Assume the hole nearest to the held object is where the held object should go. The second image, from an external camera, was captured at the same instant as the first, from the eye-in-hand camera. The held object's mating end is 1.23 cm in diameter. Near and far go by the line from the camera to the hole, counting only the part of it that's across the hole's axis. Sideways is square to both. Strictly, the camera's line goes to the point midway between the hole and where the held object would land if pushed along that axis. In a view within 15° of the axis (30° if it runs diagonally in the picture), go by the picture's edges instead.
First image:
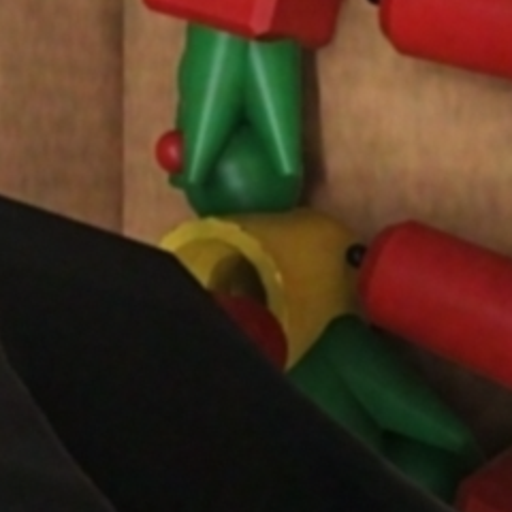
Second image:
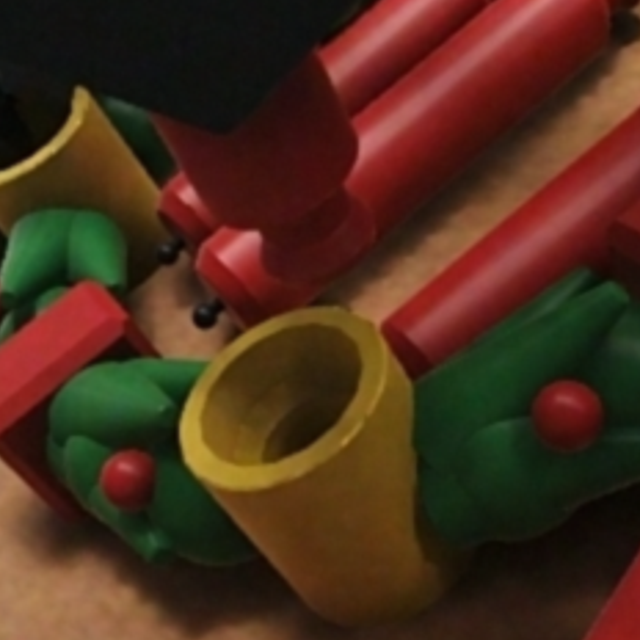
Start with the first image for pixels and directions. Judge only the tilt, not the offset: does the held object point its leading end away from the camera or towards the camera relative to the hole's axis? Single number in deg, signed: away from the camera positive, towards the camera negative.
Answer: 3.5
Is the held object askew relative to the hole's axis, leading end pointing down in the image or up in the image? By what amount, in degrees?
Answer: up, 0.9°
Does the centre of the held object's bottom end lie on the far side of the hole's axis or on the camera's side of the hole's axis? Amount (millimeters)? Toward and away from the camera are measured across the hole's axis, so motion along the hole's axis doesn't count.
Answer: camera's side, 10.6 mm
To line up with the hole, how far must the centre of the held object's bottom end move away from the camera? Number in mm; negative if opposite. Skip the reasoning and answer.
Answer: 10.6
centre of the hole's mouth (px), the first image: (210, 305)
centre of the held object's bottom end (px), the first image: (248, 345)
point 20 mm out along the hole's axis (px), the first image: (117, 326)
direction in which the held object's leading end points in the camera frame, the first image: [0.58, 0.07, 0.81]
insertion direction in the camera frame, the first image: [0.63, 0.06, 0.78]
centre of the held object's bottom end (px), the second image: (324, 251)
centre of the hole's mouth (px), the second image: (279, 392)
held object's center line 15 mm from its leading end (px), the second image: (259, 131)
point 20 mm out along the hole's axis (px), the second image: (180, 258)
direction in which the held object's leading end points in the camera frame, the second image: [0.37, 0.67, 0.64]
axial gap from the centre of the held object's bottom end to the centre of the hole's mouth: 9.2 mm
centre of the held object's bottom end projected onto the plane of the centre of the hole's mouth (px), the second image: (362, 312)
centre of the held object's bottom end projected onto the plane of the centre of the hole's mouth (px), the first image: (286, 333)
